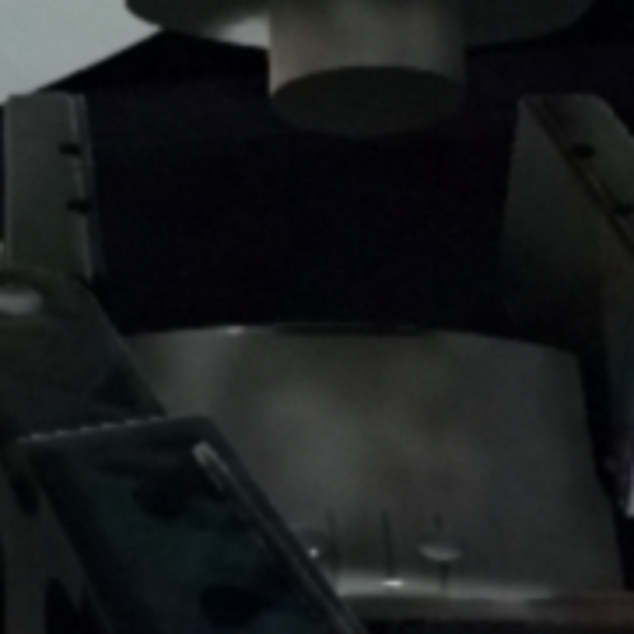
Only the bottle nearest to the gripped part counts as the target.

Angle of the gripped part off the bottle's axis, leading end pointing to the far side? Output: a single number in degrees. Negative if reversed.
7

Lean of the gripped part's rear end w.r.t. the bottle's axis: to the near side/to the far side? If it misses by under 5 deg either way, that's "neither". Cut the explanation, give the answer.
Near side

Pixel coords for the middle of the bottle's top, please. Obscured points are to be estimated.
(367, 102)

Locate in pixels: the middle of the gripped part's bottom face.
(315, 386)

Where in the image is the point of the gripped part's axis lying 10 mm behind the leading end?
(323, 497)

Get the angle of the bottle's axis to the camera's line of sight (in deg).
69 deg

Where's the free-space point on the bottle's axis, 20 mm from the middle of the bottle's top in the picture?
(378, 309)

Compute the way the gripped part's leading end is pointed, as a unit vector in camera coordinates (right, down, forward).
[0.02, -0.87, 0.49]

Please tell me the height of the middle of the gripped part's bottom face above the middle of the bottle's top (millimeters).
27 mm

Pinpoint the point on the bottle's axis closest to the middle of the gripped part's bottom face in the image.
(382, 386)

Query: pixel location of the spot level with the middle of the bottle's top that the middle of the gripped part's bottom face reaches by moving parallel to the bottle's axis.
(304, 103)
